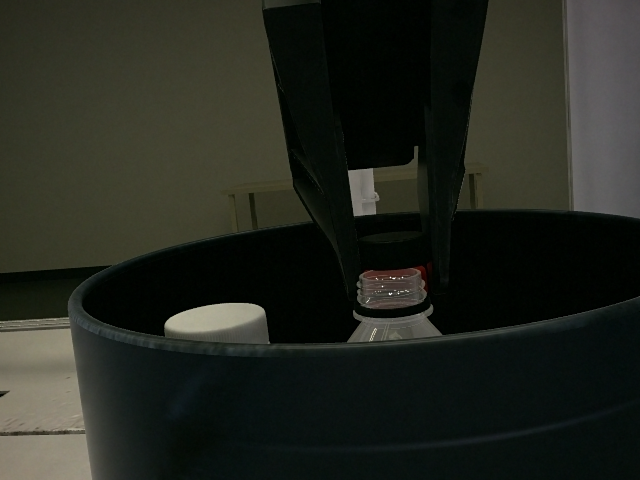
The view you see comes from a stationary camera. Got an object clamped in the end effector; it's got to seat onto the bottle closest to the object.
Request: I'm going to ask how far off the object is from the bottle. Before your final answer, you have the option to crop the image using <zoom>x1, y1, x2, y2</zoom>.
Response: <zoom>310, 210, 440, 340</zoom>
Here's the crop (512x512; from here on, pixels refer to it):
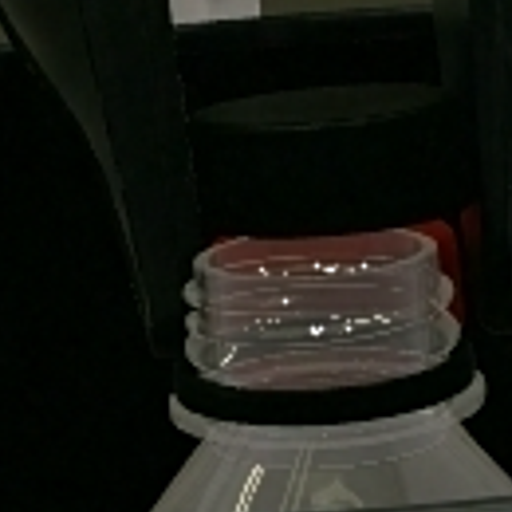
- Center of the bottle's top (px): (314, 251)
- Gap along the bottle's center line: 1.5 mm
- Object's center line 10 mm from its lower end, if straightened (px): (325, 118)
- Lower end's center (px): (333, 210)
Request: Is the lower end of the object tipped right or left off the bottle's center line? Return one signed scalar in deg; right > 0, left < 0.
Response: 0.5
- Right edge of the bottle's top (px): (438, 242)
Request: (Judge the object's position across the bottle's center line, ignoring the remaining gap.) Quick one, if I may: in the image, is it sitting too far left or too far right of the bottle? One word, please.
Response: right
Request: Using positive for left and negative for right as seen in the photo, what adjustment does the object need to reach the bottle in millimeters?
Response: +2.3 mm
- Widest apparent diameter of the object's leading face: 286 px
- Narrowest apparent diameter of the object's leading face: 50 px
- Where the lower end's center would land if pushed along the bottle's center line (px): (334, 224)
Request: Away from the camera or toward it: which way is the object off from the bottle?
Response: away
